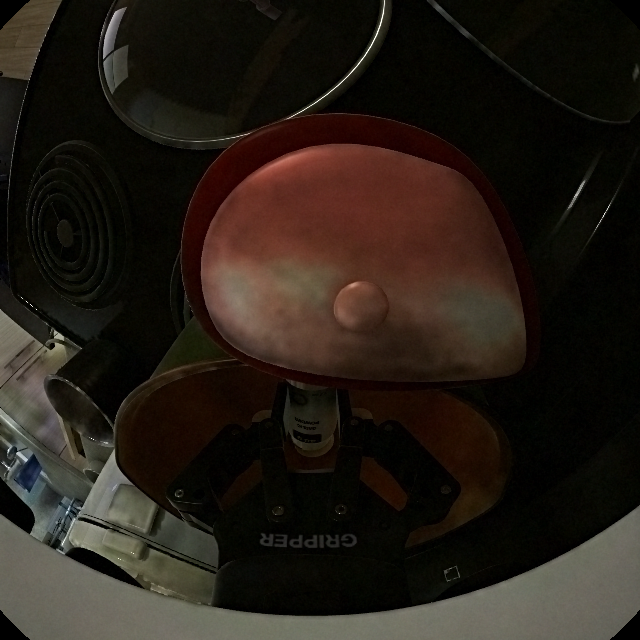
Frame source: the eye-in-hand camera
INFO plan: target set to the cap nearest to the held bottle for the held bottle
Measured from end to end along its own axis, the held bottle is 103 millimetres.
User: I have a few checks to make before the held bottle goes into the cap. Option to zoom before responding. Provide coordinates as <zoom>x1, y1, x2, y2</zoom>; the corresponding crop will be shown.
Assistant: <zoom>230, 380, 380, 530</zoom>
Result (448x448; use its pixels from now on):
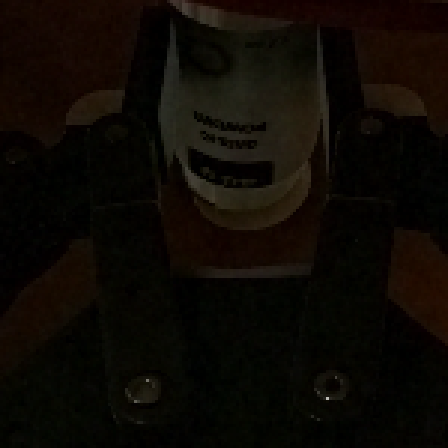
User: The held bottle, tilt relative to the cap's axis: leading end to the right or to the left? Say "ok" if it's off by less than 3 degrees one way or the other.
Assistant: Left
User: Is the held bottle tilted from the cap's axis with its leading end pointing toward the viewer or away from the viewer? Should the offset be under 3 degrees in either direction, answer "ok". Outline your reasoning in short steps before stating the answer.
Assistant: Leading end at [242, 159]
50 mm back along its center line: [244, 66]
If it were straight, that would be at [211, 45]
The difference has a component of 24.6 px toward the viewer
At about 2.54 px/mm, that's 24.6 / 2.54 = 9.7 mm
Its tail end leans asin(9.7 / 50) = 11° that way, so its leading end points away from the viewer
=> Away
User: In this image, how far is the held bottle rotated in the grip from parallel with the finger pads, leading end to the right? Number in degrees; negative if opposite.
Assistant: -3
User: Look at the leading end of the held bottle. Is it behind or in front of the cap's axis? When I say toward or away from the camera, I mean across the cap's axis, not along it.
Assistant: In front
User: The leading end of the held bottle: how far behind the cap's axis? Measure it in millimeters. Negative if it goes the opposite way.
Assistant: -5.4
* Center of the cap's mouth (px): [244, 159]
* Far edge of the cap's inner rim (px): [232, 115]
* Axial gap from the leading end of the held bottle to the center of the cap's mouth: 6.6 mm
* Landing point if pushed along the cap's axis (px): [246, 172]
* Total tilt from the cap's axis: 14 degrees
